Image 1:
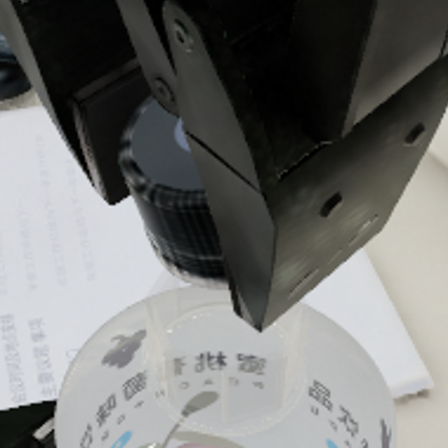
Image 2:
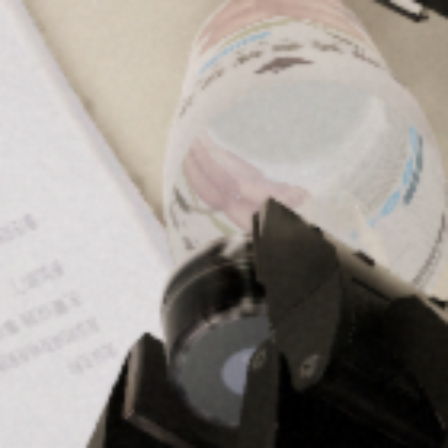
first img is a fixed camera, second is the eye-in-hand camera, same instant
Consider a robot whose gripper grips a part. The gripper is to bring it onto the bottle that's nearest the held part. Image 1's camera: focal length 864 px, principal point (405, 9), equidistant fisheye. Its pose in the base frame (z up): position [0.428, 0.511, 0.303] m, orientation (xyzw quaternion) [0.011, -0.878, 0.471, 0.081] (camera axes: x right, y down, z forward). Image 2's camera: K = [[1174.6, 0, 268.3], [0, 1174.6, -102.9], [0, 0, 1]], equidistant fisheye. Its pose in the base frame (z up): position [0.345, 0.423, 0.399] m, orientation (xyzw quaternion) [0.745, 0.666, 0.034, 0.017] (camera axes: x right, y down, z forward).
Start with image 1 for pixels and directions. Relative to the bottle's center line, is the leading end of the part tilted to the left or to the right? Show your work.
Leading end at (242, 213)
10 mm back along its center line: (227, 172)
If it were straight, that would be at (244, 170)
The difference has a component of 16.6 px to the left
At about 6.37 px/mm, that's 16.6 / 6.37 = 2.6 mm
Its back end leans asin(2.6 / 10) = 15° that way, so its leading end points to the right
=> right
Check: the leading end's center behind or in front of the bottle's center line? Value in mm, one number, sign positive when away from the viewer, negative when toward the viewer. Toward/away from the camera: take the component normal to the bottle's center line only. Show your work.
Image 1: leading end at (242, 213), bottle at (226, 305)
Image 2: leading end at (246, 300), bottle at (322, 285)
Let g be the gap along the axis, d the offset away from image 1's camera, and s the offset to the right in image 1
s ≈ 2.3 mm
In image 1 it looks 15.2 mm out along the axis: 0.59 g + 0.81 d - 0.01 s = 15.2
In image 2 it looks -14.2 mm across the axis (right is positive): -1.0 d = -14.2
Solving: g = 6.3 mm, d = 14.2 mm
=> +14.2
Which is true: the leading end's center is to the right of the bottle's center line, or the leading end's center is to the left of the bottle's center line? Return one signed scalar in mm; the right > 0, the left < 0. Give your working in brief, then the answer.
Leading end at (242, 213), bottle at (226, 305)
Gap along the axis ≈ 6.3 mm
Pushed straight on, it lands at (241, 238)
Its miss has a component of 13.8 px to the right
Scale that way ≈ 6.1 px/mm
Offset = 13.8 / 6.1 = 2.3 mm
=> +2.3
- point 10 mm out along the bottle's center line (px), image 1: (226, 266)
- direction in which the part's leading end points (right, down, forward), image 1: [0.10, 0.80, 0.59]
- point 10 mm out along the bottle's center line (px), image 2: (326, 306)
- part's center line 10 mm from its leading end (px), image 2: (251, 334)
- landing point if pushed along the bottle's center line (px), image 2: (246, 287)
